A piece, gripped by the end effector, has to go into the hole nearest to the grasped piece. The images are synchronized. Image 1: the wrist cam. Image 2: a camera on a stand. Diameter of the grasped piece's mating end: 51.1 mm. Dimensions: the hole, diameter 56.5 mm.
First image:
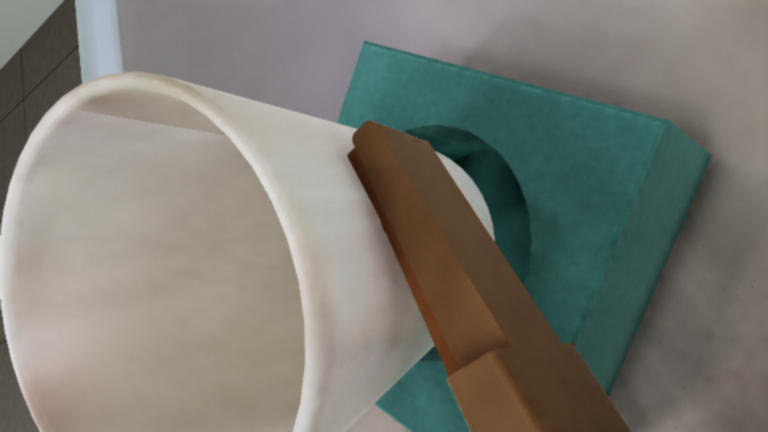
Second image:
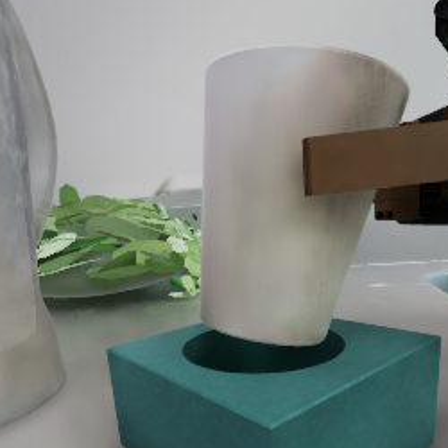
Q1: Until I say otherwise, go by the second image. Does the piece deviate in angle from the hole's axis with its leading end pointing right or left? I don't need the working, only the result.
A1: left

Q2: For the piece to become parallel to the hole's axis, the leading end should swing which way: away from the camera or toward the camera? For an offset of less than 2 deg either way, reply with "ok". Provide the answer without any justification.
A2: away

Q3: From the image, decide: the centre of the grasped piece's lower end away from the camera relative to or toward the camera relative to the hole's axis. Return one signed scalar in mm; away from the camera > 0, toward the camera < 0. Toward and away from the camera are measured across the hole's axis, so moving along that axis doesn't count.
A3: 0

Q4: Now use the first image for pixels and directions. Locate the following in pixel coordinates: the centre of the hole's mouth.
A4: (421, 241)

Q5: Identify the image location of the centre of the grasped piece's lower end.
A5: (406, 240)

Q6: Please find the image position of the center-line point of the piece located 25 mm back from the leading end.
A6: (346, 254)

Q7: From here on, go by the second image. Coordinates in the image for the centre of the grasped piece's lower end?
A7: (261, 327)

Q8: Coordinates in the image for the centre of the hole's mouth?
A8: (261, 343)

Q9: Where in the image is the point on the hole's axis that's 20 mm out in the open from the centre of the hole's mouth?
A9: (259, 287)

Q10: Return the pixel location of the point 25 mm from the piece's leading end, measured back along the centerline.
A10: (273, 255)

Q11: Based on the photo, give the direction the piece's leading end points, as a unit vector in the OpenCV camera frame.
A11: [-0.14, 0.96, 0.23]

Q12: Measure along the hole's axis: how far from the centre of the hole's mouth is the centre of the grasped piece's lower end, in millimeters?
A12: 6 mm

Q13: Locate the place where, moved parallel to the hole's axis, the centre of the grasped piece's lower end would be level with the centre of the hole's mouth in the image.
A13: (261, 343)

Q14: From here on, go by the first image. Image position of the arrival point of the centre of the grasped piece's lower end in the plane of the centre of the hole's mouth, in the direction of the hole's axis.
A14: (421, 241)

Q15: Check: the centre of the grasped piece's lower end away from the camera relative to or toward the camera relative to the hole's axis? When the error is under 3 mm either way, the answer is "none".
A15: none
